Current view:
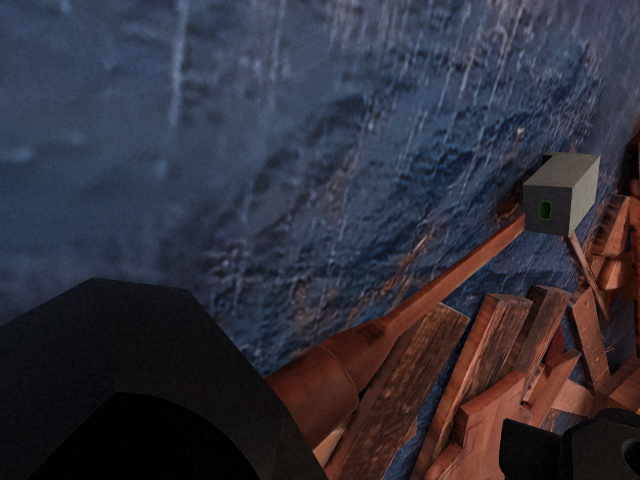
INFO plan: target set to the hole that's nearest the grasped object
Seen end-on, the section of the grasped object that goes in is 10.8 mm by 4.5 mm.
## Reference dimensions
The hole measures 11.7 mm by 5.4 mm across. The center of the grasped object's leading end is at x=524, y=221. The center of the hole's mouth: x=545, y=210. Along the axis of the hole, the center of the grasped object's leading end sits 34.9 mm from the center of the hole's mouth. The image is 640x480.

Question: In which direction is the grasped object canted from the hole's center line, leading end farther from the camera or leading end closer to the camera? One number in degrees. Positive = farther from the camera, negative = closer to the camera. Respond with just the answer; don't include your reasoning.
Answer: -5
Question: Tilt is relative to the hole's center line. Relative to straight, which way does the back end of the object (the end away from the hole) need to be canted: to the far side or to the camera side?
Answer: Camera side
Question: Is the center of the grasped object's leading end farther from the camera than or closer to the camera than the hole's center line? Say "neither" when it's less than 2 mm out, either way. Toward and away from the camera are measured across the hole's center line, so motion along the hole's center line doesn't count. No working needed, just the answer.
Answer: closer
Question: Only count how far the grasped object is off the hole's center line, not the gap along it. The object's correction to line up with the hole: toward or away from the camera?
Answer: Away
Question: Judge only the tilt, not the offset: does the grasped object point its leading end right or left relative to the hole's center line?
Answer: right
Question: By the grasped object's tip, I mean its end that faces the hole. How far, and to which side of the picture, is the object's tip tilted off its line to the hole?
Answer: 7° to the right
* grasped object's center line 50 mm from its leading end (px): x=465, y=266
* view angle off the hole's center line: 32 degrees
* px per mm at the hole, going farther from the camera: 1.5
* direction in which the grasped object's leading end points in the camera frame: [0.81, -0.46, 0.36]
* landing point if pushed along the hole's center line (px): x=548, y=194
